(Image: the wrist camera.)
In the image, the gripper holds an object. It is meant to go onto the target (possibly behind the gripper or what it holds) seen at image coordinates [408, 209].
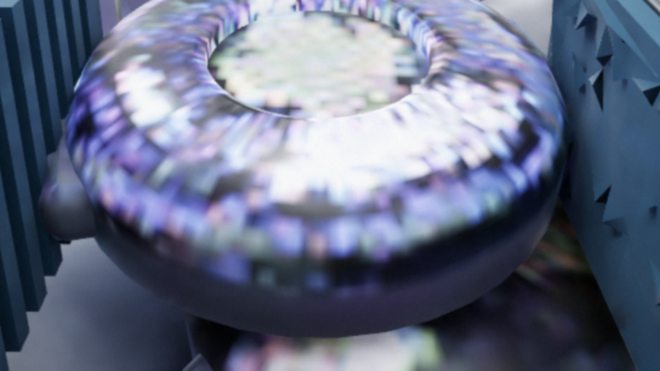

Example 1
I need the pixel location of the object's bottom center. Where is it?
(317, 148)

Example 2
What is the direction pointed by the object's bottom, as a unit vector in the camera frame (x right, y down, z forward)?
[-0.01, 0.86, 0.52]

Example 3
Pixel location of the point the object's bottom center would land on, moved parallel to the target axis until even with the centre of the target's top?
(320, 198)

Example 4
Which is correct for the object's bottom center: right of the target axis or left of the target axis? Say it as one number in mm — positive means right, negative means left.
-9

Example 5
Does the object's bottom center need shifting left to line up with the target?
No

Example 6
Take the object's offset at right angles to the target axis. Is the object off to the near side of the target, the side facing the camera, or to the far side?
far

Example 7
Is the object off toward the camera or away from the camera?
away from the camera

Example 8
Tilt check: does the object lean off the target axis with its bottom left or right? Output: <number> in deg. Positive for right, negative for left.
-4

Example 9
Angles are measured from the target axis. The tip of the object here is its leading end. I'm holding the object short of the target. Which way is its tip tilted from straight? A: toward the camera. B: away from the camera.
B

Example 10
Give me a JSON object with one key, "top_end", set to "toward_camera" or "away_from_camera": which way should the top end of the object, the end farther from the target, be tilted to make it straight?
{"top_end": "away_from_camera"}

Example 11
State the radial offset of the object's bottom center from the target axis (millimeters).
9 mm
